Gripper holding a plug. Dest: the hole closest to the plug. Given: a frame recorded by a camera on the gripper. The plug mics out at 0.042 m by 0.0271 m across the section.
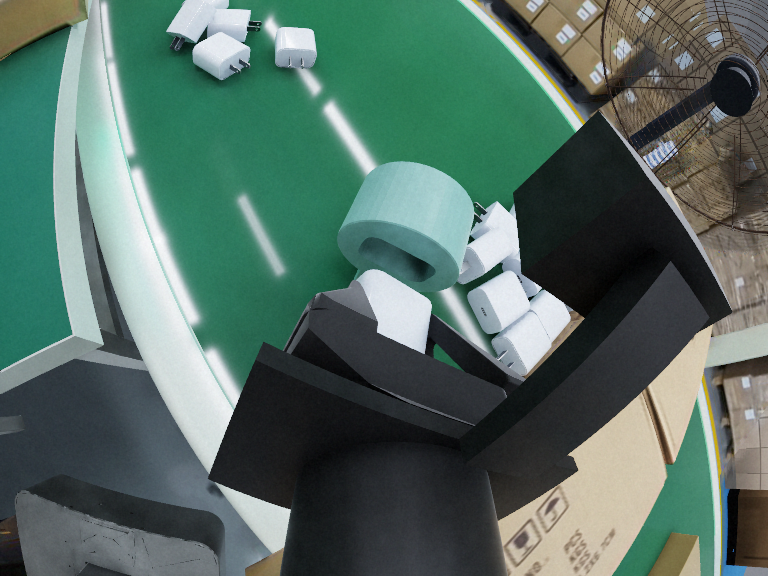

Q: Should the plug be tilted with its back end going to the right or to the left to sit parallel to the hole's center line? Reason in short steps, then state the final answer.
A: Leading end at (391, 296)
20 mm back along its center line: (384, 326)
If it were straight, that would be at (379, 330)
The difference has a component of 3.2 px to the right
At about 1.99 px/mm, that's 3.2 / 1.99 = 1.6 mm
Its back end leans asin(1.6 / 20) = 5° that way, so its leading end points to the left
Final answer: left

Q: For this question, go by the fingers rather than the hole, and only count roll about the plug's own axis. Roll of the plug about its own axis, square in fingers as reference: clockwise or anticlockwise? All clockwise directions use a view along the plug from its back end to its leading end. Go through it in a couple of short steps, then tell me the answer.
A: Across its leading end, its midline runs from (358, 276) to (422, 314)
Square in the fingers, that would run from (356, 278) to (424, 312)
So it's rolled about 5° clockwise
Final answer: clockwise

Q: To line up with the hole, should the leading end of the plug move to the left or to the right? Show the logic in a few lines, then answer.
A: Leading end at (391, 296), hole at (396, 261)
Gap along the axis ≈ 21.5 mm
Pushed straight in, it lands at (403, 262)
Its miss has a component of 7.6 px to the right
Scale that way ≈ 1.79 px/mm
Offset = 7.6 / 1.79 = 4.2 mm
Final answer: left

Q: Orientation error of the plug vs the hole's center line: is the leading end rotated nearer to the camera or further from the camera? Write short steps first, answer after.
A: If it were straight, the plug would be seen about 68° from end-on
It's seen about 52° from end-on
Its back end leans 68 - 52 = 16° nearer to the camera, so its leading end points further from the camera
Final answer: further

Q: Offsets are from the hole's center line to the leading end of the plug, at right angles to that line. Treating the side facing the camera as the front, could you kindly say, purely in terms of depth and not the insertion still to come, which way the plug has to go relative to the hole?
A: Toward the back

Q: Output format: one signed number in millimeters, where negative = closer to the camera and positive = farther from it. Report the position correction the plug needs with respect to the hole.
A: 2.0

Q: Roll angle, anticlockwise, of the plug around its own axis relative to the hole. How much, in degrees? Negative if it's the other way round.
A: -7

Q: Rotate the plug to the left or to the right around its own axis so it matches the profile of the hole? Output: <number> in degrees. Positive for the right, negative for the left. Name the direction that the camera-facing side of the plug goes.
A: -7
